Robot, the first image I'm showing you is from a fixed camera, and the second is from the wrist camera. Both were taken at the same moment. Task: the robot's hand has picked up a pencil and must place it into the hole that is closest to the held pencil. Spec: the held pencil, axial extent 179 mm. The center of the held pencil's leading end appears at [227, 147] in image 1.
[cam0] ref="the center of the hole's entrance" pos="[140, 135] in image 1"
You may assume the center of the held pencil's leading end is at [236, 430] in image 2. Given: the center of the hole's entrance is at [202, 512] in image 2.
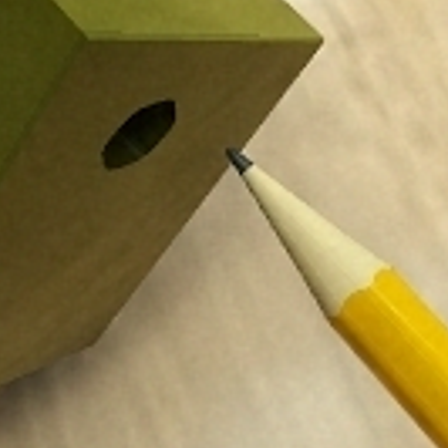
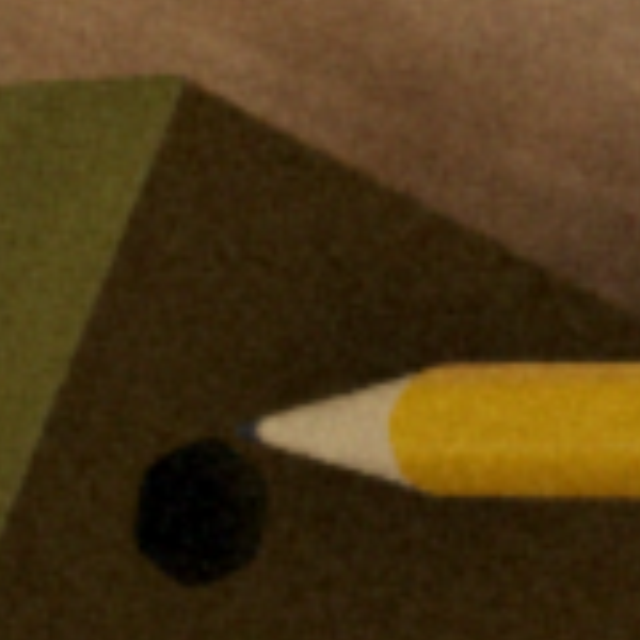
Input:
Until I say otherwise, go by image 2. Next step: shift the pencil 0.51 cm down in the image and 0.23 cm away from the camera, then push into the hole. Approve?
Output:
Not yet. Tilt the pencil's tail end 3° toward the camera, pivoting on its leading end. Then make that move, and guide it straight in.
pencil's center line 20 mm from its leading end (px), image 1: [372, 310]
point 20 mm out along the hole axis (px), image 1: [280, 291]
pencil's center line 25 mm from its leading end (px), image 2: [524, 430]
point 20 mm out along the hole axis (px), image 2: [405, 525]
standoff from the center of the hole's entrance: 0.62 cm
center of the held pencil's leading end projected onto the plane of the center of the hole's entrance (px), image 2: [175, 428]
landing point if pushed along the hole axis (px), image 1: [186, 103]
